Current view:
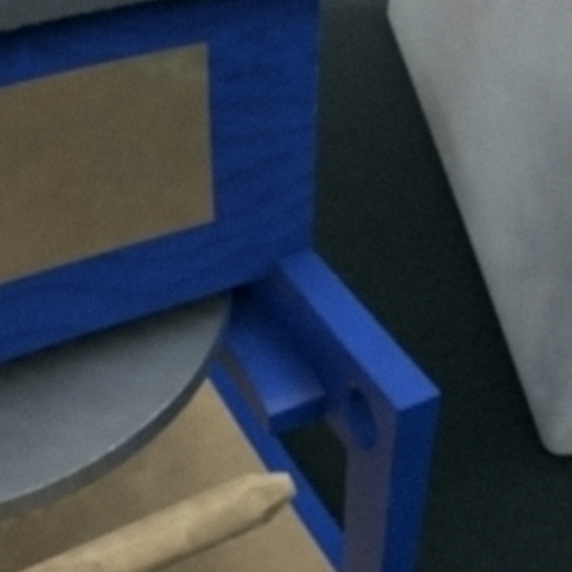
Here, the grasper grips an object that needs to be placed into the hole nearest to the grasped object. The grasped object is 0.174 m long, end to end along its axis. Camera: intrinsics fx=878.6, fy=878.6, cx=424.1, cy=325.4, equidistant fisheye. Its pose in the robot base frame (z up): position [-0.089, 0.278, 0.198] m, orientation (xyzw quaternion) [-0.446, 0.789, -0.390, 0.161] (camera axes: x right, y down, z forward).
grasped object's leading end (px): (292,482)
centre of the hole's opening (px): (359,416)
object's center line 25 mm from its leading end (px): (148,545)
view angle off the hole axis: 68°
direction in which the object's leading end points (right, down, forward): [0.90, -0.40, 0.19]
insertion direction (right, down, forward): [0.83, -0.31, 0.46]
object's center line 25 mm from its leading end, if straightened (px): (144,542)
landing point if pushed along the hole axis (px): (379,446)

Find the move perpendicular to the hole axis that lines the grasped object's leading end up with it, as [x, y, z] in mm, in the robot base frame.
[6.5, 0.0, 1.0]

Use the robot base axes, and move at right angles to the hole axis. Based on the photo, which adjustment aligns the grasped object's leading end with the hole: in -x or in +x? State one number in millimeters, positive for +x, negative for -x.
6.5

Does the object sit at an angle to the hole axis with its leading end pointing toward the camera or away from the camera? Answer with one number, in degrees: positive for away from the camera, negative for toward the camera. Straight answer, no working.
-17

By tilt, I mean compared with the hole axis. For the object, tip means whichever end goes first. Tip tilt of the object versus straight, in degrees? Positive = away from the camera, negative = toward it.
-17°

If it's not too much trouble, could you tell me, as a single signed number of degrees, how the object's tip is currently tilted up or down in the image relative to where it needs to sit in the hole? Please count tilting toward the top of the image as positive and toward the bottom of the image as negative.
+2°

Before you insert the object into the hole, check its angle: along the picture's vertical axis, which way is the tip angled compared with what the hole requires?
Up

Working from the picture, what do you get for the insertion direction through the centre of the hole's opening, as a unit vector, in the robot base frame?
[0.00, -1.00, 0.01]

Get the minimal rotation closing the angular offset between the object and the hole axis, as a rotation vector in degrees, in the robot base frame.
[15, 0, 9]

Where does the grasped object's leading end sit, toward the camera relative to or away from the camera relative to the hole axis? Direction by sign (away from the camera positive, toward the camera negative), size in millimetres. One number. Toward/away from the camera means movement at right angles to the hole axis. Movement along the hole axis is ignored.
-3.1

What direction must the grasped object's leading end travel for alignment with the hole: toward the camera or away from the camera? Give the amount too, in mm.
away, 3.1 mm

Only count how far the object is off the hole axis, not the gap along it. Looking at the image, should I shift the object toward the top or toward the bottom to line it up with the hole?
Shift it toward the top of the image.

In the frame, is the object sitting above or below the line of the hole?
Below
